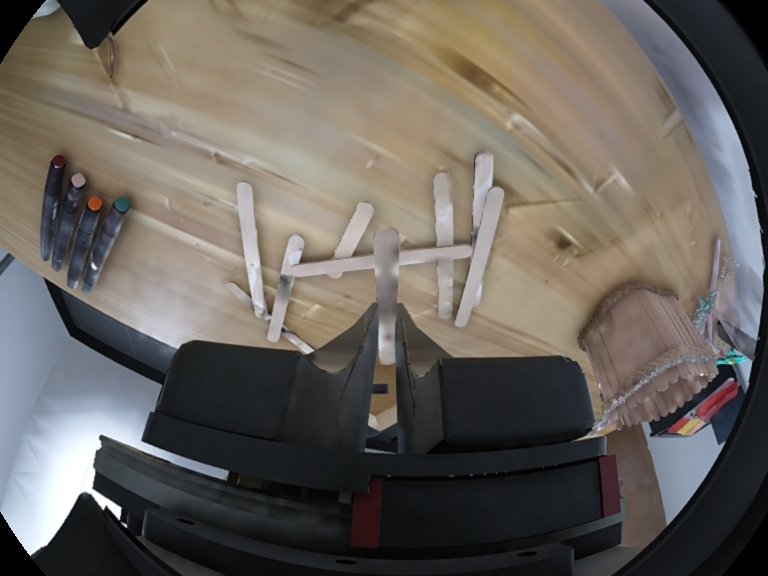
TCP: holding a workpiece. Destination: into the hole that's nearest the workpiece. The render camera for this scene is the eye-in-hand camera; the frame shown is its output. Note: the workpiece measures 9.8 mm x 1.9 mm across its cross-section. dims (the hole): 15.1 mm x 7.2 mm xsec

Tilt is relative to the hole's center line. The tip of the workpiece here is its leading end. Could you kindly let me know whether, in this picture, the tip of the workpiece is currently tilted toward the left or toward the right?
The tip is tilted toward the left.

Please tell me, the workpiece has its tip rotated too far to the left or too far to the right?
Too far to the left.

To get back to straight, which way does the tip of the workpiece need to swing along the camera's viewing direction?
Toward the camera

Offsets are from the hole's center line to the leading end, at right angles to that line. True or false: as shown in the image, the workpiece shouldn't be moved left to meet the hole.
False

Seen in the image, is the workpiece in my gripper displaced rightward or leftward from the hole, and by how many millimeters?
Rightward, 10.5 mm

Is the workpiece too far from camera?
Yes

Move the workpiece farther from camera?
No

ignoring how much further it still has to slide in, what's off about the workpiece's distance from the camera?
it's too far

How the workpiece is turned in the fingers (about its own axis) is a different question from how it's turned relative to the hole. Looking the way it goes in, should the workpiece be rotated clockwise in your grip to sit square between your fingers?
Yes
